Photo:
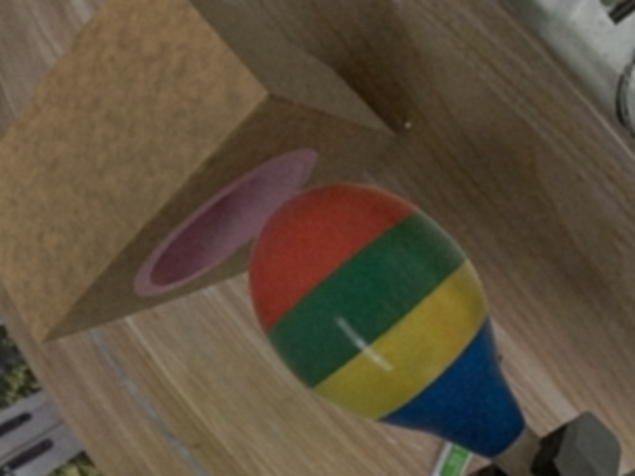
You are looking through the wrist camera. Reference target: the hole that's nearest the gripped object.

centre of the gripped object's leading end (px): [282, 205]
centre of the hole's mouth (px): [229, 227]
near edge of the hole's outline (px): [207, 209]
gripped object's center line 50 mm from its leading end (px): [401, 337]
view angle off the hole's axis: 76 deg
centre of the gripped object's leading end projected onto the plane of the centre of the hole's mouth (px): [263, 183]
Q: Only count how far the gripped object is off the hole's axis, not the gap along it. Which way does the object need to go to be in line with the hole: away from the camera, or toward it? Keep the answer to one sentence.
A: It needs to go away from the camera.
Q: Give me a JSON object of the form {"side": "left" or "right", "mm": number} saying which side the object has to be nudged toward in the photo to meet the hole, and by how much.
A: {"side": "left", "mm": 16.4}
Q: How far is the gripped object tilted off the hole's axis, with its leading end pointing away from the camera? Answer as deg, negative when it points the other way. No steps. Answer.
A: 4
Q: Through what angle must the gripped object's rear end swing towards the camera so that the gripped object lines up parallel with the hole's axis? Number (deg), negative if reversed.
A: -4
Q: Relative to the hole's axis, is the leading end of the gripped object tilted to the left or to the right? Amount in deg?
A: 0 deg
